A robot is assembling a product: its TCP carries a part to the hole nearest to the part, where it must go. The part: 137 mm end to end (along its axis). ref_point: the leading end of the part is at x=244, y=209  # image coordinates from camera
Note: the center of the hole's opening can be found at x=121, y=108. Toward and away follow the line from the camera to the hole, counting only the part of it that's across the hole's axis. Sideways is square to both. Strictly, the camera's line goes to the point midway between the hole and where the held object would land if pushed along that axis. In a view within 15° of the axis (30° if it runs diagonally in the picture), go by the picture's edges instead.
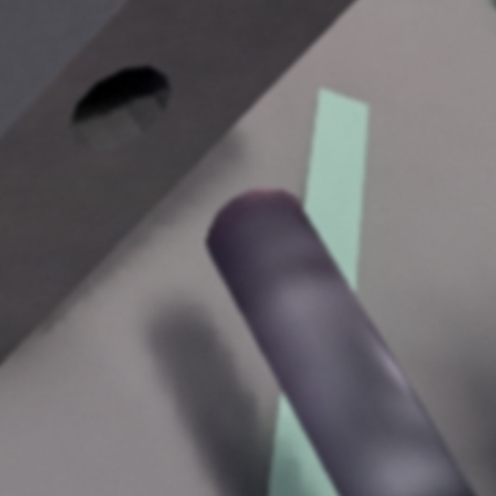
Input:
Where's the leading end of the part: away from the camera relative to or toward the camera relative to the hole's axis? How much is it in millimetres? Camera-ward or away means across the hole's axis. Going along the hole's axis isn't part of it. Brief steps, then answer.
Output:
Leading end at x=244, y=209, hole at x=121, y=108
Gap along the axis ≈ 17.6 mm
Pushed straight in, it lands at x=169, y=98
Its miss has a component of 18.9 px away from the camera
Scale that way ≈ 5.27 px/mm
Offset = 18.9 / 5.27 = 3.6 mm
=> 3.6 mm away
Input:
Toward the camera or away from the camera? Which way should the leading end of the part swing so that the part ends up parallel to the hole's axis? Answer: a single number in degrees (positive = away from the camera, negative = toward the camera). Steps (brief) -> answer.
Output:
If it were straight, the part would be seen about 59° from end-on
It's seen about 64° from end-on
Its rear end leans 64 - 59 = 5° away from the camera, so its leading end points toward the camera
=> 5
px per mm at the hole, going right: 8.7
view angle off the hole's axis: 53°
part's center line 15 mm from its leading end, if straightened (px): x=320, y=321
